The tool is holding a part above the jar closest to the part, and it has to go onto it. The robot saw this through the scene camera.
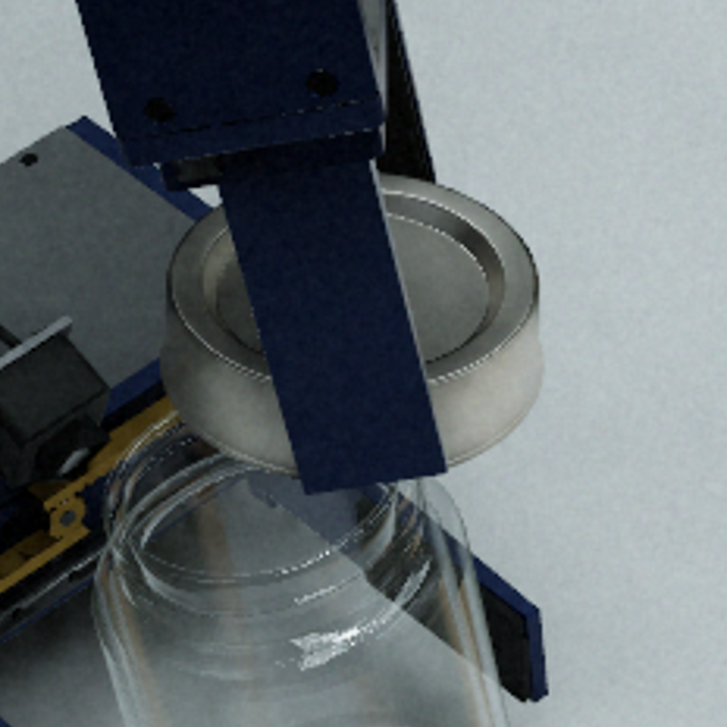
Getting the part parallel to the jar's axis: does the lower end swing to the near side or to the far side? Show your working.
If it were straight, the part would be seen about 53° from end-on
It's seen about 51° from end-on
Its top leans 53 - 51 = 2° to the near side, so its lower end points to the far side
Answer: near side
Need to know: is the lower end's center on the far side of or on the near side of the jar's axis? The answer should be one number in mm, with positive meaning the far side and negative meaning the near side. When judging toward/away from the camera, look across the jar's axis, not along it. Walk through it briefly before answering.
Lower end at (351, 363), jar at (255, 476)
Gap along the axis ≈ 15.7 mm
Pushed straight on, it lands at (366, 425)
Its miss has a component of 22.7 px to the far side
Scale that way ≈ 3.2 px/mm
Offset = 22.7 / 3.2 = 7.1 mm
Answer: +7.1
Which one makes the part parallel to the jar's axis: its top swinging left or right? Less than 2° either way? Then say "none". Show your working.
Lower end at (351, 363)
10 mm back along its center line: (352, 321)
If it were straight, that would be at (342, 322)
The difference has a component of 9.8 px right
At about 5.26 px/mm, that's 9.8 / 5.26 = 1.9 mm
Its top leans asin(1.9 / 10) = 11° that way, so its lower end points left
Answer: left
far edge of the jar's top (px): (234, 383)
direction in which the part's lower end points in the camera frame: [0.00, 0.79, 0.61]
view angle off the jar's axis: 52°
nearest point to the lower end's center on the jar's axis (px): (239, 413)
